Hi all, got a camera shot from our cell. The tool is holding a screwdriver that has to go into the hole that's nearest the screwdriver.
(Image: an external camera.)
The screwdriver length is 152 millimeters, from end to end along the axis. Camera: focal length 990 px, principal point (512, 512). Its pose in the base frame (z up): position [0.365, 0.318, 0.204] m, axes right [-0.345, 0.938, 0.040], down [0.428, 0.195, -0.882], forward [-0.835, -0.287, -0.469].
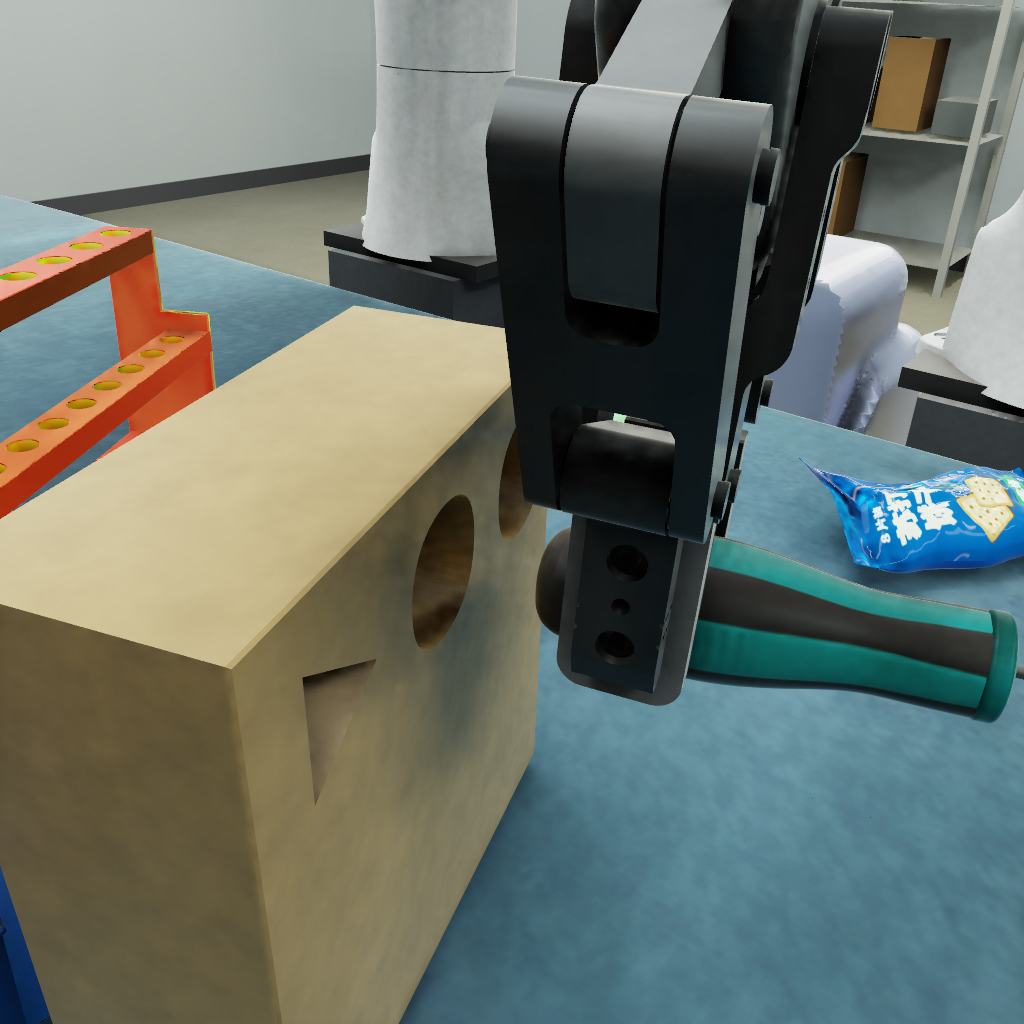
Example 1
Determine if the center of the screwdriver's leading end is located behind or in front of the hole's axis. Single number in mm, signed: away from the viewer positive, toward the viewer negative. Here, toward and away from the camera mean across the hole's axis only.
4
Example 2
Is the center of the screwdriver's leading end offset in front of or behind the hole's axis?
Behind
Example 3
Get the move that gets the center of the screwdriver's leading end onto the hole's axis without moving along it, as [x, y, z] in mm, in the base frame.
[5.6, 0.0, -0.8]
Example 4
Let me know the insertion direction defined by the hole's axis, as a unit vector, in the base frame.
[0.00, -1.00, 0.00]
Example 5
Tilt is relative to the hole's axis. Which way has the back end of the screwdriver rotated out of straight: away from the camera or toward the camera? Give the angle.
Away from the camera, 2°
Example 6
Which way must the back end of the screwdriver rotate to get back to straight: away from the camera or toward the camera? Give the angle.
Toward the camera, 2°
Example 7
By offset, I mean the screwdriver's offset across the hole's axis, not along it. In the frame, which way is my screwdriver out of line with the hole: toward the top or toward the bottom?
top
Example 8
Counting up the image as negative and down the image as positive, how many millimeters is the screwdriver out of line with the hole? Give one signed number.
-4 mm
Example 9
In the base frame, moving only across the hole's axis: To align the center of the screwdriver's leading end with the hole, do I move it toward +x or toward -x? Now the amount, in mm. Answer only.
6 mm +x
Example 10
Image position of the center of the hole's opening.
(445, 572)
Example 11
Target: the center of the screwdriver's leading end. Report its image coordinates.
(543, 574)
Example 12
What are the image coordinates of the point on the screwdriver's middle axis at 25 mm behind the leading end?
(674, 601)
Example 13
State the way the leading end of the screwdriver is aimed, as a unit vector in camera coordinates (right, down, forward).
[-0.95, -0.18, 0.26]
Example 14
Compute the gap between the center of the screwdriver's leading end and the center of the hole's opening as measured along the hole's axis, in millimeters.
18
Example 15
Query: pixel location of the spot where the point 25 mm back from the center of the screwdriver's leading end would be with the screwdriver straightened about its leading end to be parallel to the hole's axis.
(673, 603)
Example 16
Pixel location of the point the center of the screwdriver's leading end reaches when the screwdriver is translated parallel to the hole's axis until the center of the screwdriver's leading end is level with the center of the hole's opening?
(456, 554)
